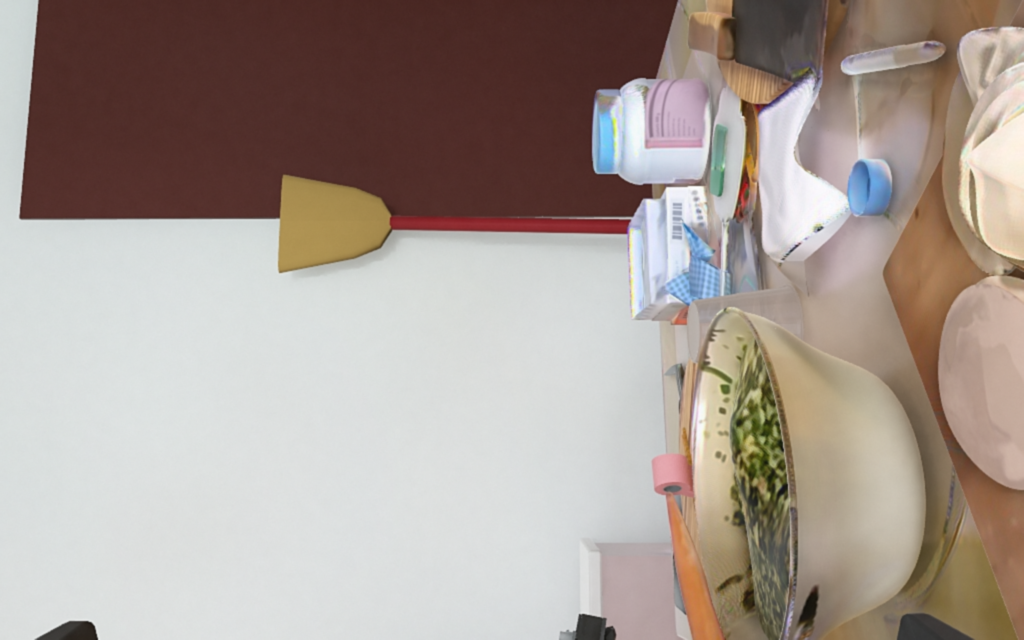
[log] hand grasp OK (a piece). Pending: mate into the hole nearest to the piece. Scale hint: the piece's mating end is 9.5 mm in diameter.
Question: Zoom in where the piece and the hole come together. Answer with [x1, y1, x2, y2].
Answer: [610, 440, 710, 540]
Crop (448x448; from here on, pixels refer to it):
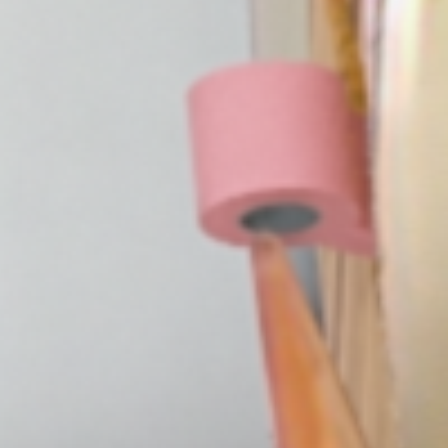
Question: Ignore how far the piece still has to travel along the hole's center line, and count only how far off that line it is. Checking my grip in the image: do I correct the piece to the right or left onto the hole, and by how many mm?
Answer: Right, 3.9 mm
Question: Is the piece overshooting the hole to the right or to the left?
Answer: left
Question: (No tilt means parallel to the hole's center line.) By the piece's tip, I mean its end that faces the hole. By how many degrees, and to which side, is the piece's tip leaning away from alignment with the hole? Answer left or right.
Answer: 9 degrees, left
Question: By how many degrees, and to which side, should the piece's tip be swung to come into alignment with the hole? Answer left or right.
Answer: 9 degrees, right
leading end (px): (262, 233)
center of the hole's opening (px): (279, 219)
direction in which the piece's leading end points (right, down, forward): [-0.15, -0.83, 0.53]
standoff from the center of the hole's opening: 3.1 mm
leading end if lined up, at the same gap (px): (281, 233)
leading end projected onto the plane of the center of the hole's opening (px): (260, 219)
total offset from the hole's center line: 3.9 mm
